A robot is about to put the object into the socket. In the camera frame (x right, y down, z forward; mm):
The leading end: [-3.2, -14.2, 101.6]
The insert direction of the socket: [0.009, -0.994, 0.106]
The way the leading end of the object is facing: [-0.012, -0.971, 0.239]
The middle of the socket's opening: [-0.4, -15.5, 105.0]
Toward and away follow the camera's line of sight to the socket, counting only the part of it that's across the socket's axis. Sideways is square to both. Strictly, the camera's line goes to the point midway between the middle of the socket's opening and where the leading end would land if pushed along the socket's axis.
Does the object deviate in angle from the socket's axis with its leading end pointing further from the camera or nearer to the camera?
Further
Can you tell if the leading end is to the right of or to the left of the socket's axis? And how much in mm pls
Left, 3 mm
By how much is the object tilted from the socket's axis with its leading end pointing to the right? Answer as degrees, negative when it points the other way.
-1.1
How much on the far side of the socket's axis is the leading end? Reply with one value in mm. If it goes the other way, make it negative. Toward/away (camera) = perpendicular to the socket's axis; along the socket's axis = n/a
-3
